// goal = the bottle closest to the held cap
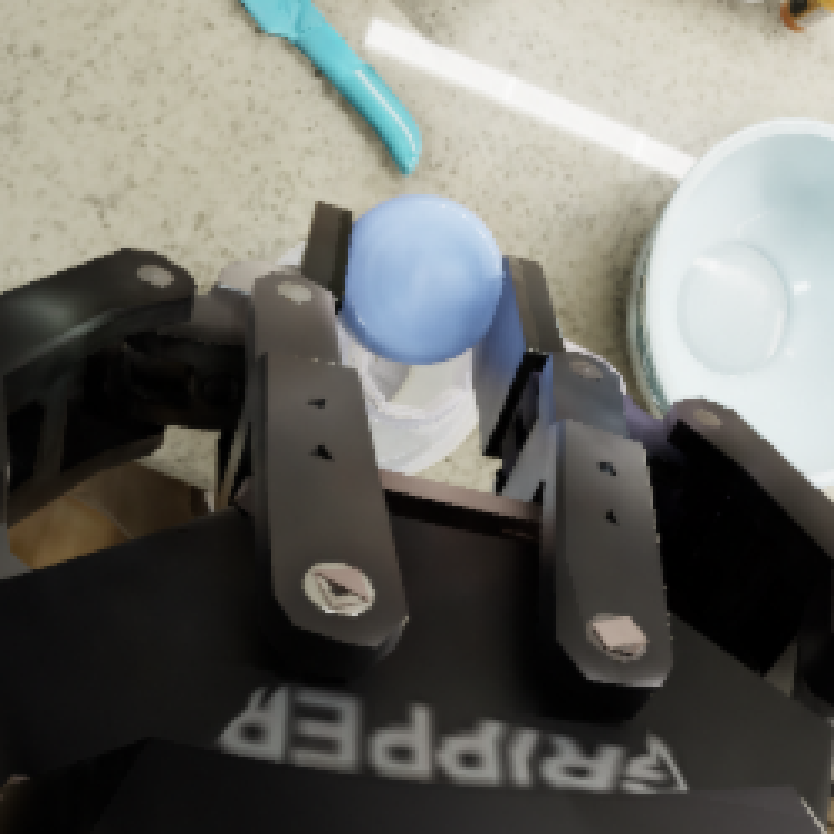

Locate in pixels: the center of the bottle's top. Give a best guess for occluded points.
[419, 361]

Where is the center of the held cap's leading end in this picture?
[410, 281]

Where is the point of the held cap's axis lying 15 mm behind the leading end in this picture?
[422, 279]

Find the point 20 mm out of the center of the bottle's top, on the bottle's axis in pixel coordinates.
[438, 364]

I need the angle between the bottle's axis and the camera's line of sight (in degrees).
11 degrees

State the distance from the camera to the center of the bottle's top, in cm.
19.6 cm

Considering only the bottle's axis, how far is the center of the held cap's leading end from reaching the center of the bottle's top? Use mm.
Unclear from nearly end-on: roughly 7 to 27 mm. A look from the side would help.

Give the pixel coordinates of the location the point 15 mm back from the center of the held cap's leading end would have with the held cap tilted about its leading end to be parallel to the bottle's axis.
[425, 277]

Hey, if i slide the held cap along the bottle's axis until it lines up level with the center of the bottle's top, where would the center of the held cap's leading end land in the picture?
[392, 287]

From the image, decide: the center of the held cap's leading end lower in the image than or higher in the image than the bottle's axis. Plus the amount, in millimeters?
Higher, 16 mm

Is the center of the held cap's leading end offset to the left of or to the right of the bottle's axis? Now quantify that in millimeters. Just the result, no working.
Left, 6 mm

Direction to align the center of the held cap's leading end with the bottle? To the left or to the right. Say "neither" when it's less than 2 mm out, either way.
Right
